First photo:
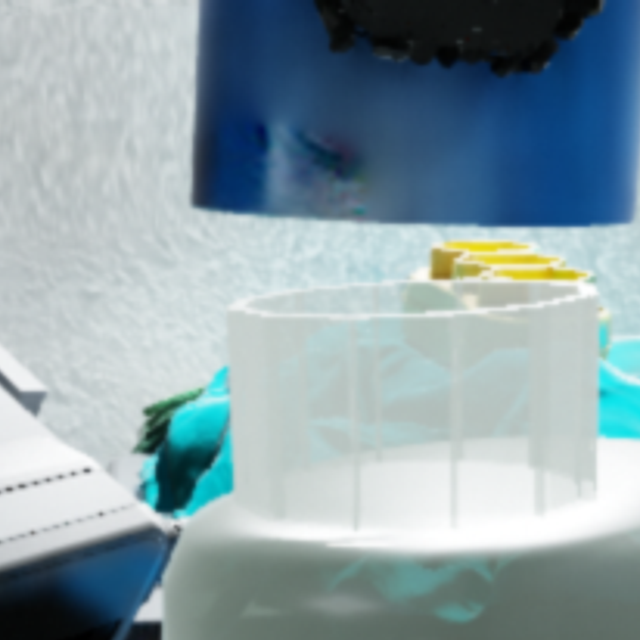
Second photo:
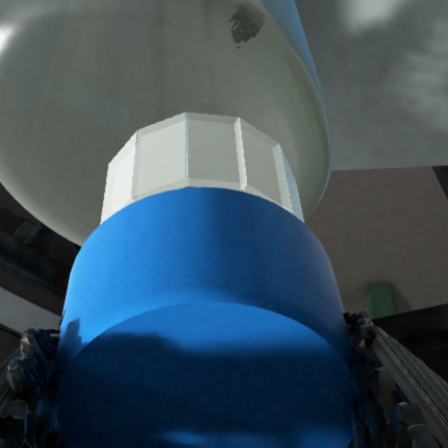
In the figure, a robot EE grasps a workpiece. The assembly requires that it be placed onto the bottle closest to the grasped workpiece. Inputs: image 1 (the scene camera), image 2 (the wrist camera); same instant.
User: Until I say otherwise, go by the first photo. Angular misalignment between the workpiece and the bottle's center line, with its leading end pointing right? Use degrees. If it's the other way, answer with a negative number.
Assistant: -5
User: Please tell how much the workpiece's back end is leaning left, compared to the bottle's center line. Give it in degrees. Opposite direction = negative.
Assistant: -5
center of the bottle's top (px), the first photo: (409, 296)
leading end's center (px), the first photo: (407, 212)
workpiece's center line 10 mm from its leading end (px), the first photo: (416, 93)
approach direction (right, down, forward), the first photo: [0.06, 0.97, 0.24]
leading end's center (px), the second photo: (201, 300)
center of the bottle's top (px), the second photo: (202, 264)
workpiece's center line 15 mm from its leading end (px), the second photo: (205, 378)
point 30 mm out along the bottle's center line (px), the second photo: (207, 438)
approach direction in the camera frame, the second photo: [0.00, -0.56, 0.83]
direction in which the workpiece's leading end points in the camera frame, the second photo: [-0.01, -0.49, 0.87]
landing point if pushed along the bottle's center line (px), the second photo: (200, 265)
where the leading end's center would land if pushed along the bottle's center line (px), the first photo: (409, 296)
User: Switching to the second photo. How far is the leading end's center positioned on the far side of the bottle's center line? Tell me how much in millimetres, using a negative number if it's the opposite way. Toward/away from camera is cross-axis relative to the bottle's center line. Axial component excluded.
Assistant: 0.1
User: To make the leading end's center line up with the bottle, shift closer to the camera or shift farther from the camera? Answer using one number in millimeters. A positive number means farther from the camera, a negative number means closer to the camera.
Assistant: -0.1
